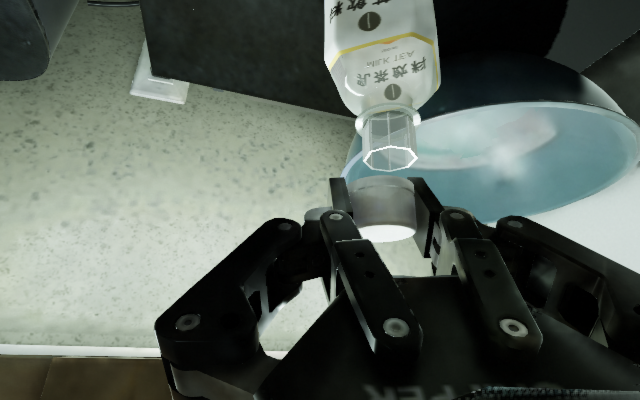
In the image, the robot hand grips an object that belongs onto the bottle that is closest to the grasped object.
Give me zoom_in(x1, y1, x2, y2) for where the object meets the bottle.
zoom_in(270, 90, 470, 290)
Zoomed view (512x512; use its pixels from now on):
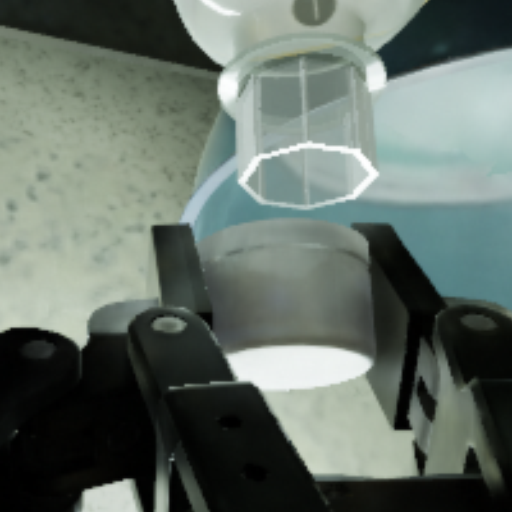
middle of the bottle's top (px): (307,178)
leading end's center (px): (277,251)
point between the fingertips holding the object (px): (265,270)
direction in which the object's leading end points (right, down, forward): [-0.01, -0.95, 0.32]

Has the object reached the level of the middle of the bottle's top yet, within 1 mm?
no
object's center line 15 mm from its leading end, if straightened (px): (280,330)
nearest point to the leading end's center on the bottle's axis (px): (312,266)
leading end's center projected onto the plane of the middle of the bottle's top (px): (273,161)

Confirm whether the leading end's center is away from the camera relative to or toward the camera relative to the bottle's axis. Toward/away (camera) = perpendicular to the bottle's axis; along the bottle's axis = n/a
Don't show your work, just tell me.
toward

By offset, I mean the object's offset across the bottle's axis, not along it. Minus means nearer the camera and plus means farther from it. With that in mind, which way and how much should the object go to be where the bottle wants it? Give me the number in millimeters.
+7.4 mm

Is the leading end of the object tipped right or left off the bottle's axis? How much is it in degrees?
1° left

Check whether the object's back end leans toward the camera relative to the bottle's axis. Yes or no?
no

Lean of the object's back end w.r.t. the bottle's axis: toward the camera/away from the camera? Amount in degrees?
4° away
